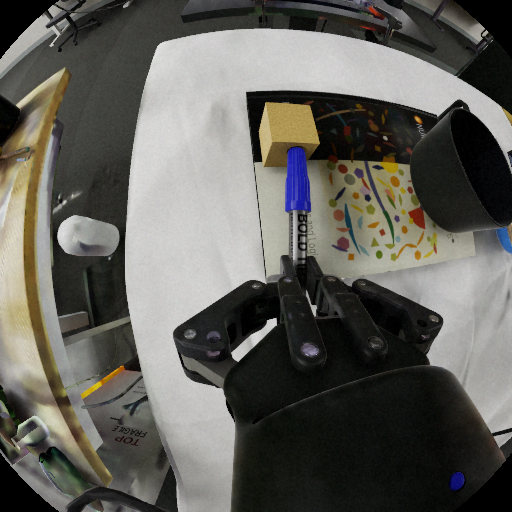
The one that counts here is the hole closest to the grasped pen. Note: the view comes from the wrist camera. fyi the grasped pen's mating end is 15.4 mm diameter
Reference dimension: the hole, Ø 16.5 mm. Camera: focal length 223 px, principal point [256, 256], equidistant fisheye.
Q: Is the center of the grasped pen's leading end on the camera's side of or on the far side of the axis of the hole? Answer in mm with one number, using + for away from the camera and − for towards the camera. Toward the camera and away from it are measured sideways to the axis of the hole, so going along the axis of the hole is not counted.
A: -4.0
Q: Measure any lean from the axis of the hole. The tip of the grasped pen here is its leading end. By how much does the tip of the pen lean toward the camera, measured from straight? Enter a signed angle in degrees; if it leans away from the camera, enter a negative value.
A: 3°
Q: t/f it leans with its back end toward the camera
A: false
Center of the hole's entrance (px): [296, 151]
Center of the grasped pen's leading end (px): [296, 150]
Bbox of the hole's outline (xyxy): [286, 145, 307, 156]
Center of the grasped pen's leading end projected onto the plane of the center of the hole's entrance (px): [296, 148]
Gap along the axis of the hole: 1.6 mm
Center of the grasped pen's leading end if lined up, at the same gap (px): [296, 152]
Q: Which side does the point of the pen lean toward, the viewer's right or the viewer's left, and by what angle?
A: The viewer's right, 7°
